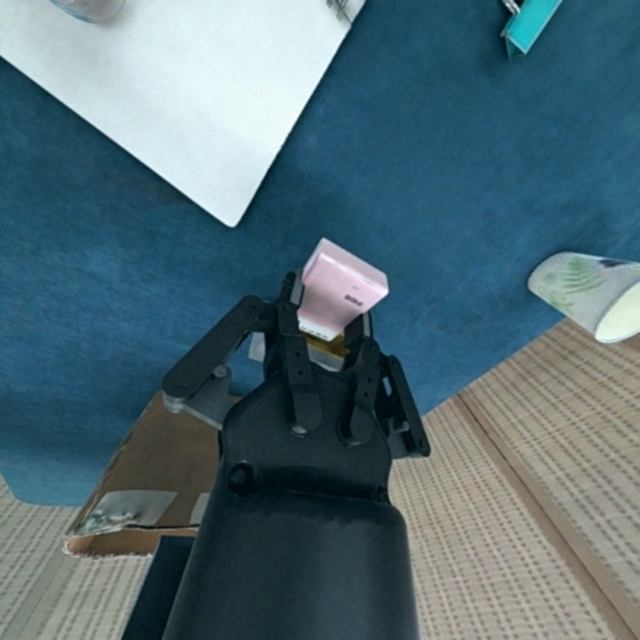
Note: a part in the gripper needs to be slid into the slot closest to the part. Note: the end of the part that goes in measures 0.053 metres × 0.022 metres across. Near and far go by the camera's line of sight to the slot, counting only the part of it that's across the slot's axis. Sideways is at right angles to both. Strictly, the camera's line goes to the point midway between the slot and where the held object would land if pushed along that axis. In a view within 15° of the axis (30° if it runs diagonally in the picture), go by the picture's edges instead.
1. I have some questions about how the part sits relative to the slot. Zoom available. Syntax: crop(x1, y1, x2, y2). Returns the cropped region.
crop(260, 200, 440, 380)
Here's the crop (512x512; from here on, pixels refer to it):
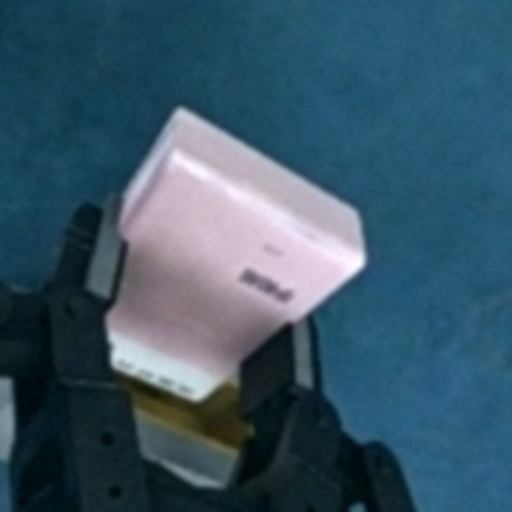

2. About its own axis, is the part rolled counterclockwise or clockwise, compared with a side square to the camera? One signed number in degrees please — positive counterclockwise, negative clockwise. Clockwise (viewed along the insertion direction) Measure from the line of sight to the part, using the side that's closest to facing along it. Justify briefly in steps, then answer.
Across its leading end, its midline runs from (56, 318) to (199, 379)
Square to the camera, that would run from (69, 297) to (191, 402)
So it's rolled about 23° counterclockwise
So: 23

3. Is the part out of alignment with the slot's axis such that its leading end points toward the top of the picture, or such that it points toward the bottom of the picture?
Down

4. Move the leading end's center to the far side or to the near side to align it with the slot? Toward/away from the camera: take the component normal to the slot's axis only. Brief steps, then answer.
Leading end at (130, 350), slot at (186, 395)
Gap along the axis ≈ 3.5 mm
Pushed straight in, it lands at (125, 355)
Its miss has a component of 25.1 px to the near side
Scale that way ≈ 2.3 px/mm
Offset = 25.1 / 2.3 = 10.9 mm
So: Far side
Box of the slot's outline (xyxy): [107, 332, 252, 455]
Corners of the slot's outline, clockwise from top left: (120, 332), (252, 394), (250, 455), (107, 395)
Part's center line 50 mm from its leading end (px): (217, 249)
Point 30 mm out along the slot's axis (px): (244, 356)
